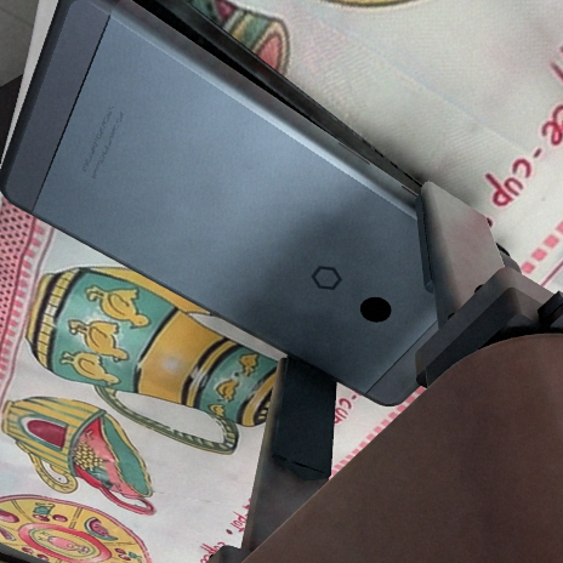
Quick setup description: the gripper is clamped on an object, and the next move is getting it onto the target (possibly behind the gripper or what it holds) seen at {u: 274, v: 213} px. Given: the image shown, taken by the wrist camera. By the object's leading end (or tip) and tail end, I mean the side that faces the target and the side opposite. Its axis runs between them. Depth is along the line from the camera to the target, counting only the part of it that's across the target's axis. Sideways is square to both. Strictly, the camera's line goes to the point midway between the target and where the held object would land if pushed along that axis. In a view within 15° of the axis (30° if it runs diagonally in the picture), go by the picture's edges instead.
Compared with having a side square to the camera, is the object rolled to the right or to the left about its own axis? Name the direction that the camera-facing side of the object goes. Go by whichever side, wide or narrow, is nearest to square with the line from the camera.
Right

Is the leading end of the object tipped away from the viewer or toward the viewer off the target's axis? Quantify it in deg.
5° away

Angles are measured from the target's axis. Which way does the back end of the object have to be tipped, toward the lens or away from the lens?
Away from the lens

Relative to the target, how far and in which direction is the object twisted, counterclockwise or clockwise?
It's twisted 3° counterclockwise.

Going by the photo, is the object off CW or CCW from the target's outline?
It's off 3° CCW.

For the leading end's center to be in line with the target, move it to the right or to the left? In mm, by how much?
1 mm left

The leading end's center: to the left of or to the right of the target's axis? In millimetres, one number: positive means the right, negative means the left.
1

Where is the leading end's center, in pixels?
(268, 230)

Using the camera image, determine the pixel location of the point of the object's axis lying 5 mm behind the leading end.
(265, 238)

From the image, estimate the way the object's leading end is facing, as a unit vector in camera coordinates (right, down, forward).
[0.06, -0.57, 0.82]

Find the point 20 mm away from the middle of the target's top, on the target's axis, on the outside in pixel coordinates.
(257, 248)

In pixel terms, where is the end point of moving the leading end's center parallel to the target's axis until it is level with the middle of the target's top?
(275, 215)

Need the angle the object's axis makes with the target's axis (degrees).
5
